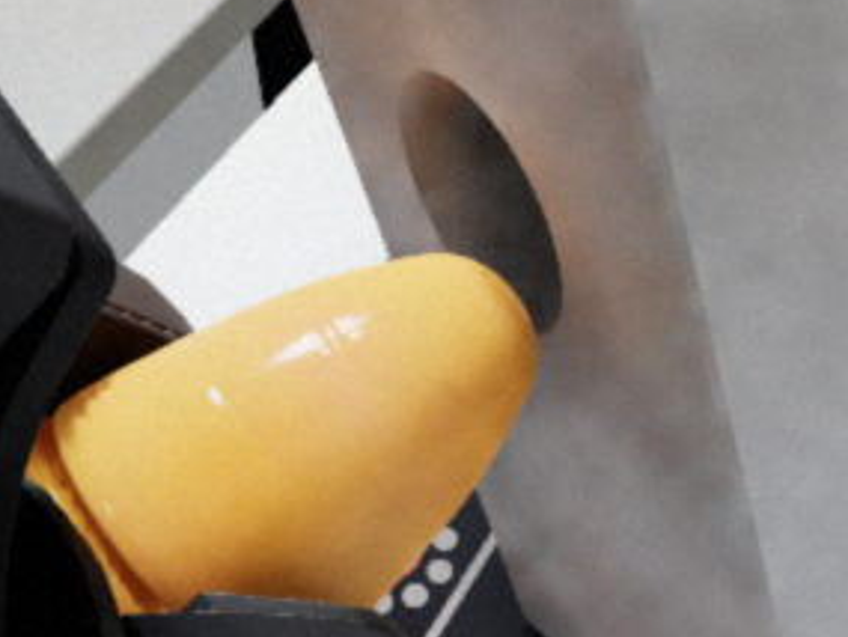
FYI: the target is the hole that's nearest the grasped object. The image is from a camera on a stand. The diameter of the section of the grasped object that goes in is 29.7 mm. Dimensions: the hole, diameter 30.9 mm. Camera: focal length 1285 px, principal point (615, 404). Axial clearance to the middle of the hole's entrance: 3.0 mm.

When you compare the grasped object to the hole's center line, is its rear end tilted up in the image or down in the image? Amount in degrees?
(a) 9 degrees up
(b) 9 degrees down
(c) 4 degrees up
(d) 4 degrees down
b
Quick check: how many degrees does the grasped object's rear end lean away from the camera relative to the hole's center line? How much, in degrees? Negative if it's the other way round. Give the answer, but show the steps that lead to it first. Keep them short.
If it were straight, the grasped object would be seen about 69° from end-on
It's seen about 86° from end-on
Its rear end leans 86 - 69 = 17° away from the camera, so its leading end points towards the camera
Answer: +17
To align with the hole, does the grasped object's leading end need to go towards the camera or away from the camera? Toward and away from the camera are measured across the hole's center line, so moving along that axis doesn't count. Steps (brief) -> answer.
Leading end at (515, 294), hole at (477, 207)
Gap along the axis ≈ 3.0 mm
Pushed straight in, it lands at (538, 282)
Its miss has a component of 19.2 px towards the camera
Scale that way ≈ 3.51 px/mm
Offset = 19.2 / 3.51 = 5.5 mm
Answer: away
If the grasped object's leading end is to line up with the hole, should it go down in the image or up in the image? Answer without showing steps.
up
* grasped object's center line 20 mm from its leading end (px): (361, 411)
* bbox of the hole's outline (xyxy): [399, 70, 562, 334]
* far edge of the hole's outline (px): (436, 233)
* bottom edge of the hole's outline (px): (544, 333)
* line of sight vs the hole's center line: 68 degrees
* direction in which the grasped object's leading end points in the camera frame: [0.79, -0.61, 0.09]
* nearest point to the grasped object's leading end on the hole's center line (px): (454, 219)
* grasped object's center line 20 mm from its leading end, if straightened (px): (349, 385)
